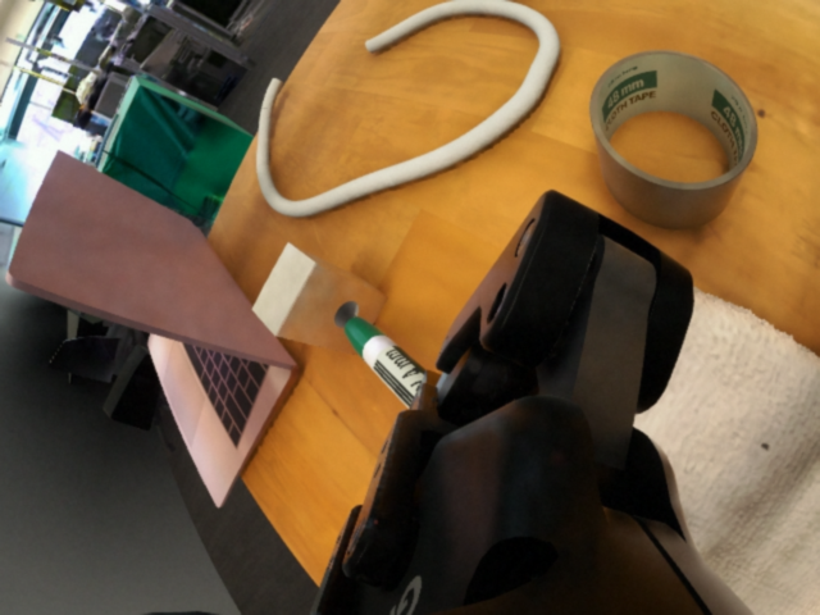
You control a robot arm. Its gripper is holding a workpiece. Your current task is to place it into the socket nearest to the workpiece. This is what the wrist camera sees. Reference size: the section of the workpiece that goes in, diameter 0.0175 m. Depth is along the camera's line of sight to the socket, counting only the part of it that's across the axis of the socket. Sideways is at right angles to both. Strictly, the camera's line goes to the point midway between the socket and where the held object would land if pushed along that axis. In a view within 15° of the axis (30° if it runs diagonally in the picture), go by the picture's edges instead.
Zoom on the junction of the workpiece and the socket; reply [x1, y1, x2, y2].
[280, 250, 460, 430]
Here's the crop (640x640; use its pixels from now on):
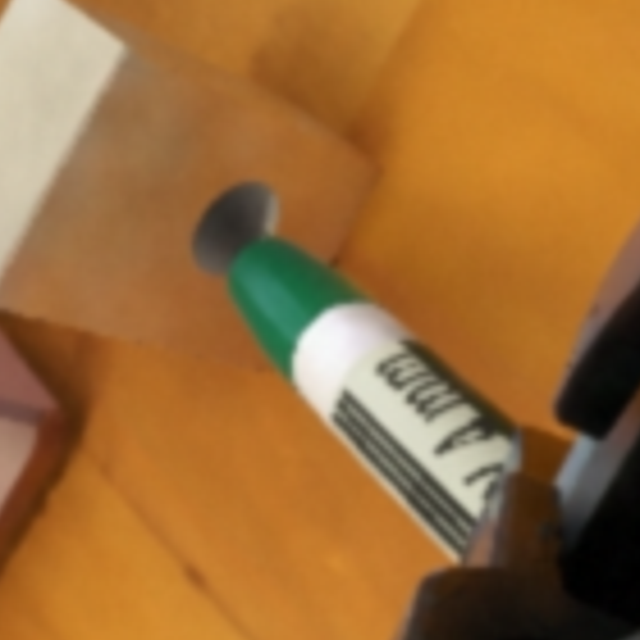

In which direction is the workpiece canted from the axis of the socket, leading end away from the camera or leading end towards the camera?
away

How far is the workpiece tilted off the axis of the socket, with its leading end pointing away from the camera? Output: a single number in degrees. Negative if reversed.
21

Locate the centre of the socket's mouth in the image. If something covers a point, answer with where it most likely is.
(236, 229)

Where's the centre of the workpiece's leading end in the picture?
(263, 272)

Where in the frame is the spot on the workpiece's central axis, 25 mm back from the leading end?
(322, 335)

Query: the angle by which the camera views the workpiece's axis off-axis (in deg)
31

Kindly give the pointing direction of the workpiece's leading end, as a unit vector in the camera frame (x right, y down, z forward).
[-0.47, -0.33, 0.82]

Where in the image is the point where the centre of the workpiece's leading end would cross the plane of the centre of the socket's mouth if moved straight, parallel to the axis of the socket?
(220, 237)
